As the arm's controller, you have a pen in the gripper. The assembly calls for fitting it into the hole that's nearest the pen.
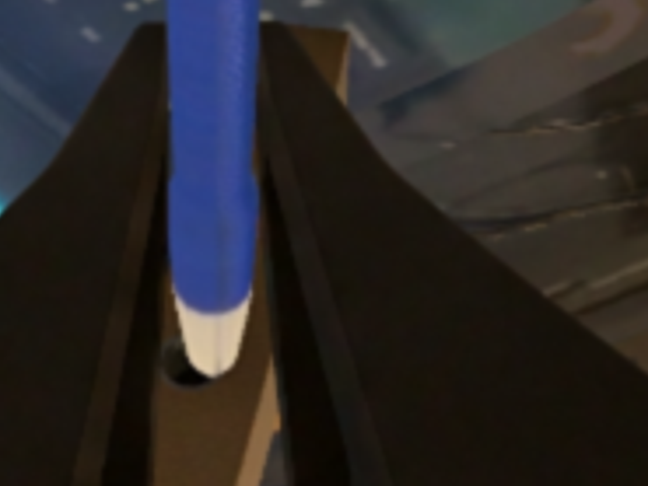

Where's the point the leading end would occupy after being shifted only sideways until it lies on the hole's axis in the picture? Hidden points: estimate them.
[190, 361]
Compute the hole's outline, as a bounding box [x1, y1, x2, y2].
[161, 337, 220, 386]
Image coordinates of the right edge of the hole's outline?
[220, 356]
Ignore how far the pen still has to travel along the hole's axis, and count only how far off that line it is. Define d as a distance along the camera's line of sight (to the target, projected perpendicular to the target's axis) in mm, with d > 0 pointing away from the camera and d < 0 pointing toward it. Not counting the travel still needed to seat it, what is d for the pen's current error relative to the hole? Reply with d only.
-2.5
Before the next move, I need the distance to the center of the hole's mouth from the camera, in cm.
18.0 cm
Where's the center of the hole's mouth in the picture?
[191, 361]
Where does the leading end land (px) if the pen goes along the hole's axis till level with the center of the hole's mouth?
[212, 370]
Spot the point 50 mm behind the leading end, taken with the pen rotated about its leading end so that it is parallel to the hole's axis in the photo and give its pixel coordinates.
[188, 232]
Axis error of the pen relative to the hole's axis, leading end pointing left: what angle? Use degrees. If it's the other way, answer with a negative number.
+4
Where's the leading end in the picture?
[212, 369]
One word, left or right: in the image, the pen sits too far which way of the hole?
right
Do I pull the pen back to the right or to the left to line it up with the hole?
left
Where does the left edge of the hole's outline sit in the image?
[161, 366]
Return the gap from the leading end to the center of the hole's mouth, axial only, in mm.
0.3 mm
